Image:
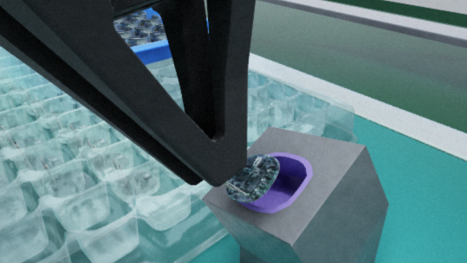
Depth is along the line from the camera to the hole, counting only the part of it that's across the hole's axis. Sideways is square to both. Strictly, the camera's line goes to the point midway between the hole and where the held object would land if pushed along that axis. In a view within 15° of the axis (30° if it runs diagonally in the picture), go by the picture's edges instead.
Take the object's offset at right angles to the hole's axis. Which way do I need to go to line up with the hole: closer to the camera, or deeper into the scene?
Deeper into the scene.
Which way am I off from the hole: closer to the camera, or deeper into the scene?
Closer to the camera.
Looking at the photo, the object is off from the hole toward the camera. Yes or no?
Yes
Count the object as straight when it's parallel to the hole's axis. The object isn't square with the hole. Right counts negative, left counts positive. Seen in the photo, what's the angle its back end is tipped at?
10°
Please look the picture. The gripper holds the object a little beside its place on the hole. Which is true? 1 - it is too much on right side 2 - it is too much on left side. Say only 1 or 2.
2
